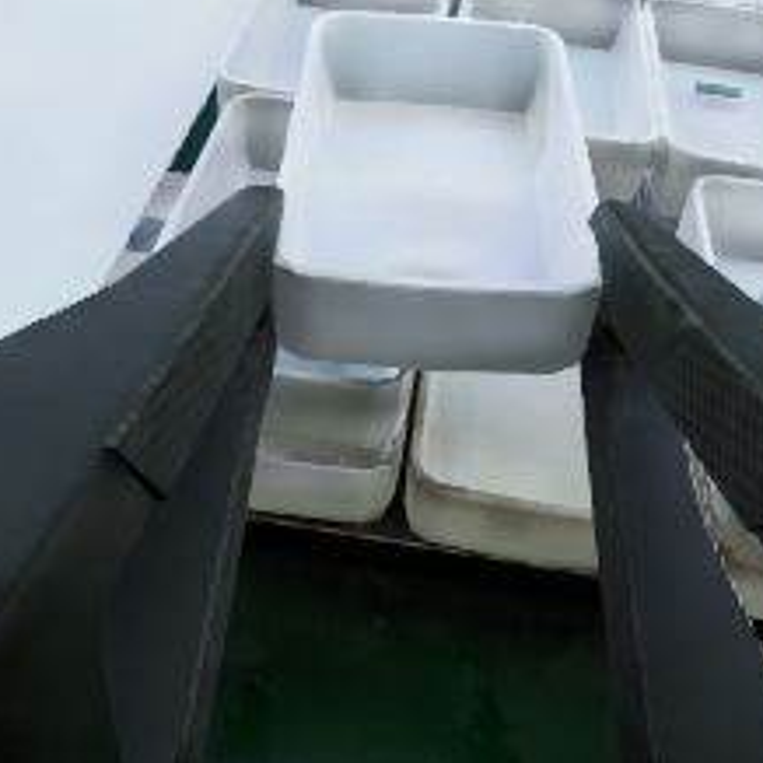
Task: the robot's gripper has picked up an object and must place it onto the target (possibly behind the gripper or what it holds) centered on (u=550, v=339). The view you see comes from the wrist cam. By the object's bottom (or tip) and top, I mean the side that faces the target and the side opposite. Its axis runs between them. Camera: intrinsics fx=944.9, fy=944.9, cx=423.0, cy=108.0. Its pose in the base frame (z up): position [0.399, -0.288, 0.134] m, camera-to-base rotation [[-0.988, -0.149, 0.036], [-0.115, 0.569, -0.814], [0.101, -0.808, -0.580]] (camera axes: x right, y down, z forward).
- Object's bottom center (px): (427, 224)
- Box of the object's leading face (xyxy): [283, 106, 568, 387]
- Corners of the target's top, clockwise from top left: (444, 198), (657, 231), (697, 538), (401, 489)
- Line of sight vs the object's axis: 48°
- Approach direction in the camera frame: [-0.10, 0.81, 0.58]
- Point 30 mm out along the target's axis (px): (588, 197)
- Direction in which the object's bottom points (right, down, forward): [-0.08, 0.82, 0.57]
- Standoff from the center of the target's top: 23 mm
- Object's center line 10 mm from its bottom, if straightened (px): (435, 170)
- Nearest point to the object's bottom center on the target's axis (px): (577, 236)
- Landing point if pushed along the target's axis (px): (413, 329)
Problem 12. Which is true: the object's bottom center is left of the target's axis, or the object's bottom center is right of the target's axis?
Left
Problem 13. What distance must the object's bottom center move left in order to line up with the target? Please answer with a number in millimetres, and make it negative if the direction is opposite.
-21
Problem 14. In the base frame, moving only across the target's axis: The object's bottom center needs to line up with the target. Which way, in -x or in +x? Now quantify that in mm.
22 mm -x
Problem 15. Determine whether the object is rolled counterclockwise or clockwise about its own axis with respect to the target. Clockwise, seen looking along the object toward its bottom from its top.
Counterclockwise
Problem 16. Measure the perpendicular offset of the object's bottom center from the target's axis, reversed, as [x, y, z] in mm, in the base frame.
[-21.7, -2.4, 0.0]
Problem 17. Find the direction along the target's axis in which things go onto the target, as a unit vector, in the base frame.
[0.00, 0.00, -1.00]
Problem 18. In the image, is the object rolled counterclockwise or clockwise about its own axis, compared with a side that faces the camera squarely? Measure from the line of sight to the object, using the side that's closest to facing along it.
Counterclockwise
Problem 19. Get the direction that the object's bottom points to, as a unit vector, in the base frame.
[-0.02, 0.01, -1.00]
